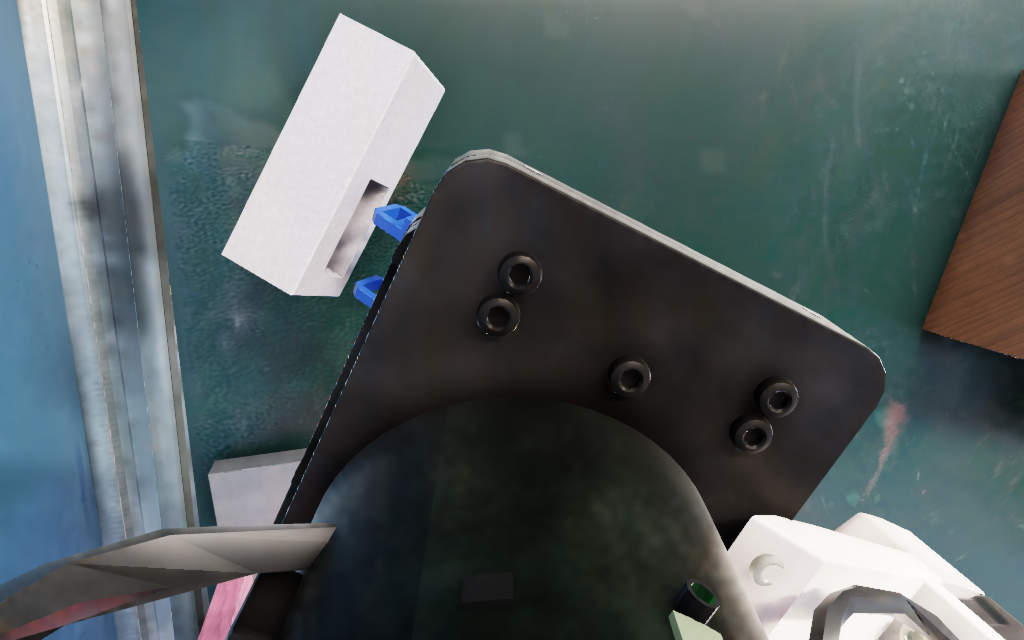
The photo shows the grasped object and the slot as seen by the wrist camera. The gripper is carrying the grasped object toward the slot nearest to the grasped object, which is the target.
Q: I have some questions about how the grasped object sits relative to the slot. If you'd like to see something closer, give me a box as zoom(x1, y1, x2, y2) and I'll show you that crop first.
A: zoom(230, 140, 440, 350)
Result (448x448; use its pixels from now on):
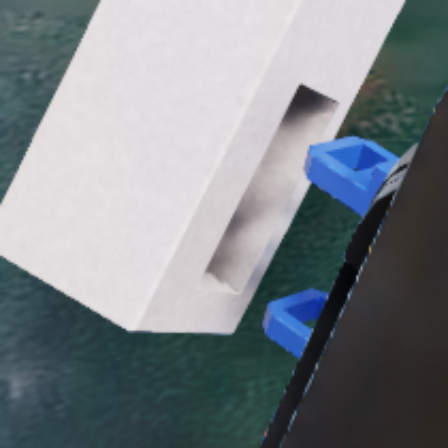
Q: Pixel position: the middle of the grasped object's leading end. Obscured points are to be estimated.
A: (306, 231)
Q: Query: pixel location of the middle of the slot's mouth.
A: (269, 193)
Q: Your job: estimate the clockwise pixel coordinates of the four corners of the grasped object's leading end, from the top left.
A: (303, 145), (357, 133), (309, 307), (256, 325)
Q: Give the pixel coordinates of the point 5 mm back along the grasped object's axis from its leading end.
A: (331, 248)
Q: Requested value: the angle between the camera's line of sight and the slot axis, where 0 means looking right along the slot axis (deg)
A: 67°
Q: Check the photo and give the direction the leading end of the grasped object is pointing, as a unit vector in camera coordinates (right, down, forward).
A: [-0.79, -0.52, 0.32]
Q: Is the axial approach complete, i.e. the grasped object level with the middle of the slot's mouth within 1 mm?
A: no
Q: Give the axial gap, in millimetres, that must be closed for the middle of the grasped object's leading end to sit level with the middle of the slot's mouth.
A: 7 mm
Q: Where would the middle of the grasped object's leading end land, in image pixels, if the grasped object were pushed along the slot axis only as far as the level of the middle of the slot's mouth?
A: (265, 208)
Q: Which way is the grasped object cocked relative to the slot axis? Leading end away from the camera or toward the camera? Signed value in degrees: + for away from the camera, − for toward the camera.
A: 11
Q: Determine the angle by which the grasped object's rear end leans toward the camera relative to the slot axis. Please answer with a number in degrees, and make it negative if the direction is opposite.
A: 11
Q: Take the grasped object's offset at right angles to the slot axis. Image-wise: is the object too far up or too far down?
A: Too far down
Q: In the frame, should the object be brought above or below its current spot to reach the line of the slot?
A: Above
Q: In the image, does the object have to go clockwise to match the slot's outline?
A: Yes.
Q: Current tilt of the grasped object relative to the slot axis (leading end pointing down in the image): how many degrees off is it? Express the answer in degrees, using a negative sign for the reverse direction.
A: -4
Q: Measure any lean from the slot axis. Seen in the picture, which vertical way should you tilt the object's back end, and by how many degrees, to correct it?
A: Up, 4°
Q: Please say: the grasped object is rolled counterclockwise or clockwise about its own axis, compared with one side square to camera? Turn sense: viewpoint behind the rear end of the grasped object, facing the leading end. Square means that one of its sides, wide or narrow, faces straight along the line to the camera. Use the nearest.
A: counterclockwise
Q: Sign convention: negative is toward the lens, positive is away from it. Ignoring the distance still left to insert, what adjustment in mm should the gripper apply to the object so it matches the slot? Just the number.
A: -1
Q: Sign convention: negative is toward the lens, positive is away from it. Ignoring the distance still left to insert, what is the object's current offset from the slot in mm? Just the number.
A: 1
